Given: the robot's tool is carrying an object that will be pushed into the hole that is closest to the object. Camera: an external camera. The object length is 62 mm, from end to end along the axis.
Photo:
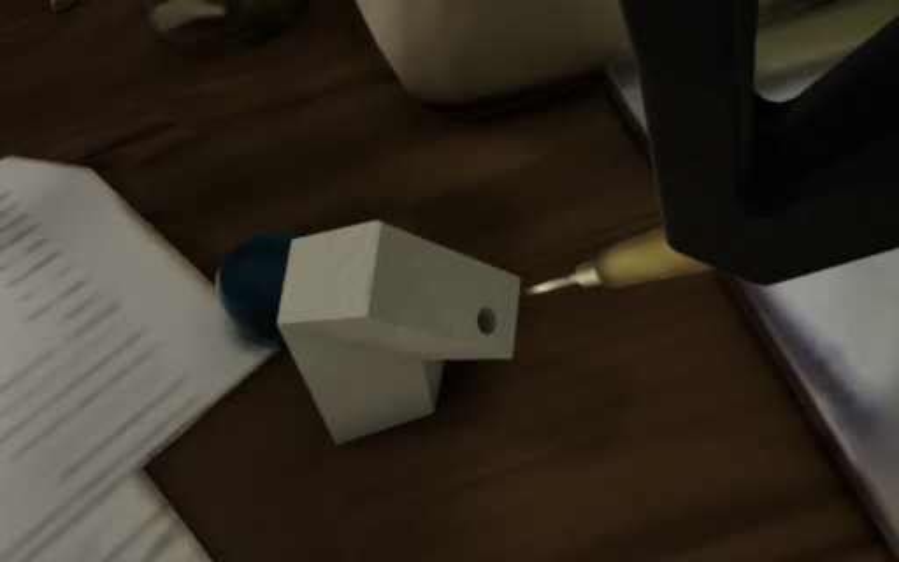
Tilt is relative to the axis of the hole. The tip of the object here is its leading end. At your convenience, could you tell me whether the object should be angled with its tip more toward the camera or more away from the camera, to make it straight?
Toward
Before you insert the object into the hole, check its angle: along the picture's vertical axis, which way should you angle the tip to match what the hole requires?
Up
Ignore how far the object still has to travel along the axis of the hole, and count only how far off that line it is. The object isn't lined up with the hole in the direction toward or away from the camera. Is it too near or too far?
Too near
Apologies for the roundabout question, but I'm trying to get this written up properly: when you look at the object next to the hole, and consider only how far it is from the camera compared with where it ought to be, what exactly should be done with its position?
Move it farther from the camera
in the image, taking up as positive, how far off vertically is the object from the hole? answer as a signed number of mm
+4.6 mm
